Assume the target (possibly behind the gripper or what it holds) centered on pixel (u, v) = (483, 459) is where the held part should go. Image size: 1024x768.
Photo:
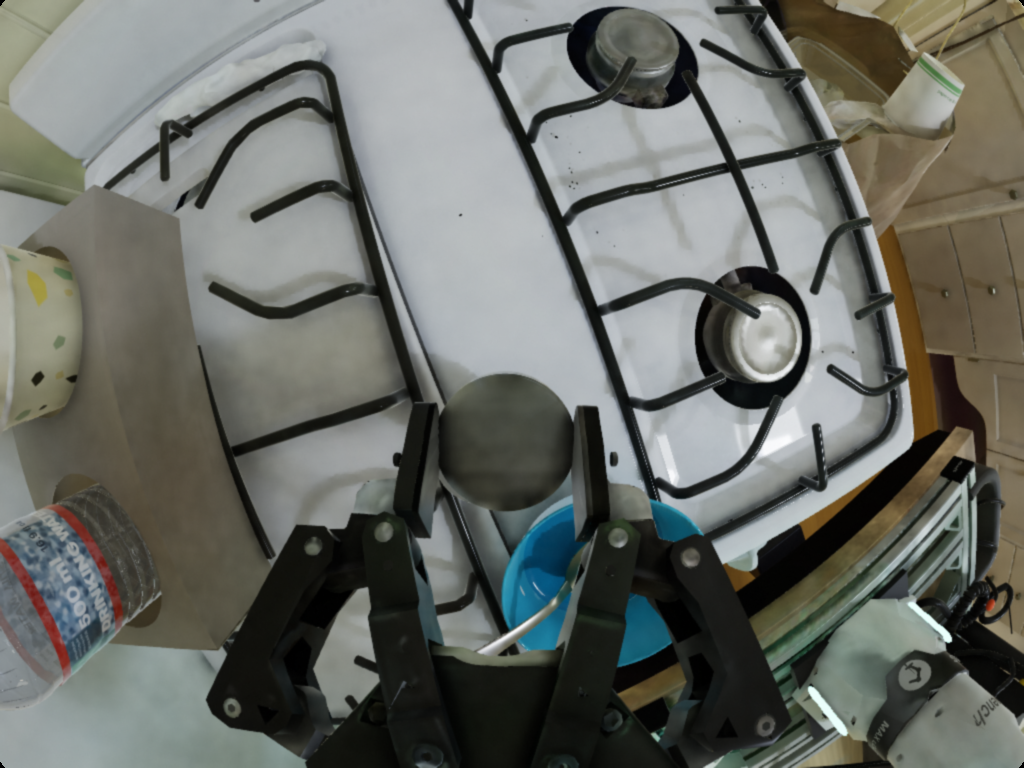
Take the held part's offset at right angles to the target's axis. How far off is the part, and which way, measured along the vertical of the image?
12.1 mm toward the top
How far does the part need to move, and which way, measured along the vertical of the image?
12.1 mm toward the bottom
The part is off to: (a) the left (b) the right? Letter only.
b
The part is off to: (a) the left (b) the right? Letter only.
b
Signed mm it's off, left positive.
-8.5 mm
